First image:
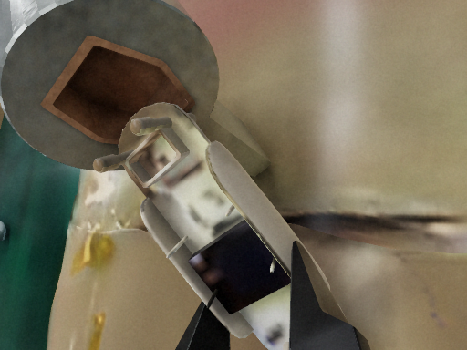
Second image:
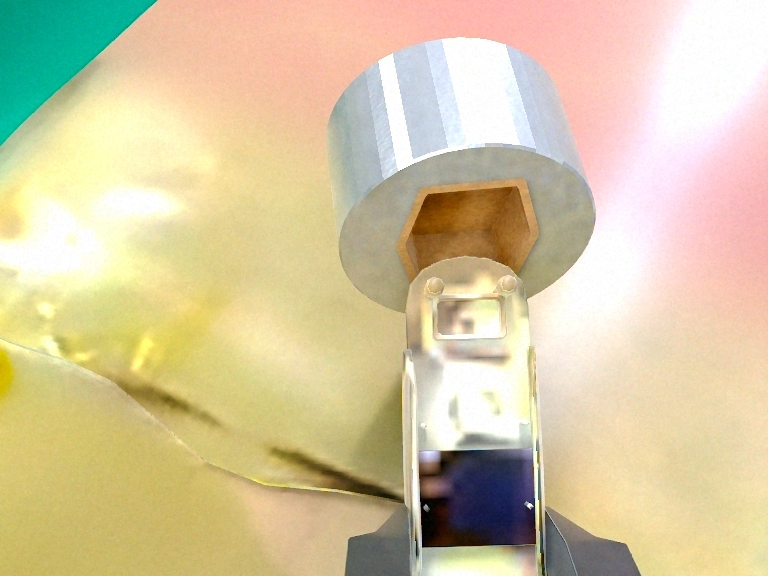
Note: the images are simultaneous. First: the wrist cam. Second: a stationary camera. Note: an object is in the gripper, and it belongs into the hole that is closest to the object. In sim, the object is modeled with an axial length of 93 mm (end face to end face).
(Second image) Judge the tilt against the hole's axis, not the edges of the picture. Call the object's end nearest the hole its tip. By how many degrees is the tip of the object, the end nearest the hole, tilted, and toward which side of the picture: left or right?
10° to the right
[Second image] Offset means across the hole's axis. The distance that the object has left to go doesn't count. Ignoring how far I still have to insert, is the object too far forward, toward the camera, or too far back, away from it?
It's too far back.
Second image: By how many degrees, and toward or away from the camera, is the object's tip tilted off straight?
31 degrees, toward the camera.
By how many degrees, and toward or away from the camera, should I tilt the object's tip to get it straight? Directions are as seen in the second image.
31 degrees, away from the camera.
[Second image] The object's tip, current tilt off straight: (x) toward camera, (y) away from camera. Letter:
x
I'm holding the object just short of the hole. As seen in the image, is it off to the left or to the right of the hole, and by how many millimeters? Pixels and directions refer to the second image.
To the left, 1.5 mm
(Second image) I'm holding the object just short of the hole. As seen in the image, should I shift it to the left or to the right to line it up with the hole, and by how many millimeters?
To the right, 1.5 mm
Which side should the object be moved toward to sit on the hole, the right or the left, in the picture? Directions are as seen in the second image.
right
